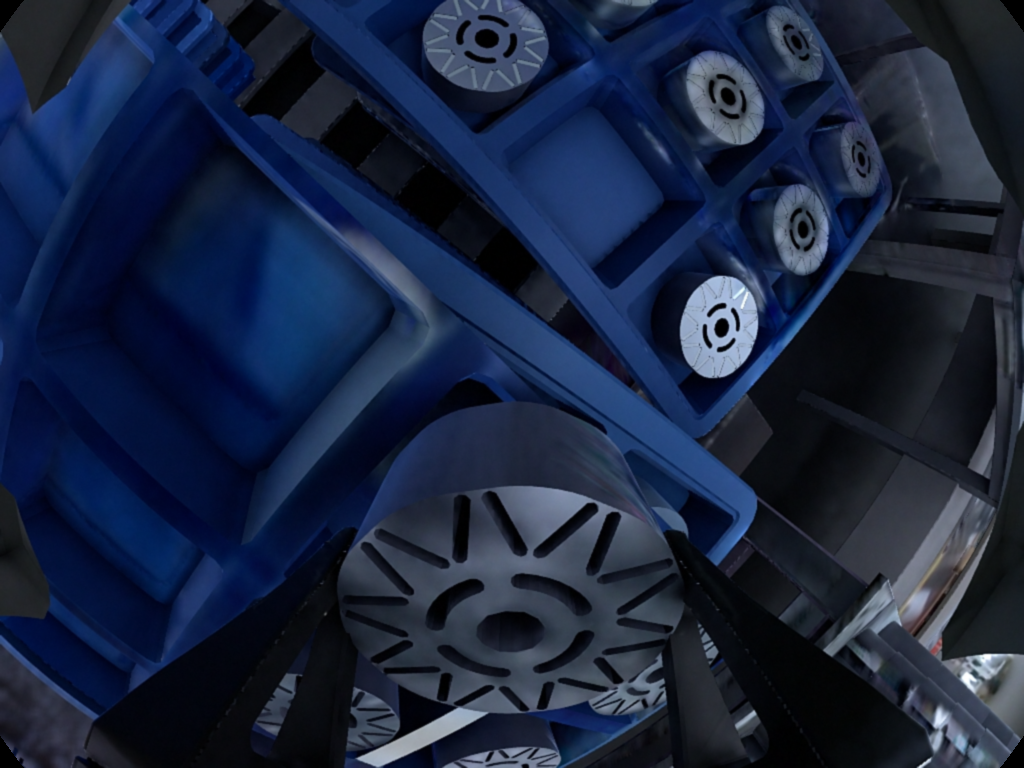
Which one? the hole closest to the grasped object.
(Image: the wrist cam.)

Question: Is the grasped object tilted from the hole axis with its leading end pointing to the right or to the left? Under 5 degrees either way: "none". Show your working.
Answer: Leading end at (510, 523)
30 mm back along its center line: (510, 598)
If it were straight, that would be at (537, 595)
The difference has a component of 26.7 px to the left
At about 4.36 px/mm, that's 26.7 / 4.36 = 6.1 mm
Its back end leans asin(6.1 / 30) = 12° that way, so its leading end points to the right
So: Right
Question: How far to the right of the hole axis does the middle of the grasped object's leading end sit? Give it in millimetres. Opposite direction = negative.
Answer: 11.5
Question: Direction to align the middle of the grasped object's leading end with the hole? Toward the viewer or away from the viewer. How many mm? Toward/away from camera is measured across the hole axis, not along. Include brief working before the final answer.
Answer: Leading end at (510, 523), hole at (487, 572)
Gap along the axis ≈ 12.3 mm
Pushed straight in, it lands at (502, 501)
Its miss has a component of 64.5 px toward the viewer
Scale that way ≈ 2.35 px/mm
Offset = 64.5 / 2.35 = 27.4 mm
So: Away, 27.4 mm
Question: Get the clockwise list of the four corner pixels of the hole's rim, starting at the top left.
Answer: (476, 361), (672, 546), (495, 686), (275, 574)
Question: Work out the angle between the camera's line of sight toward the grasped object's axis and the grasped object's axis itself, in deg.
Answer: 36 degrees
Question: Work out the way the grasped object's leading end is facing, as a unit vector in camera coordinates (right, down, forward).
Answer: [0.00, -0.30, 0.95]
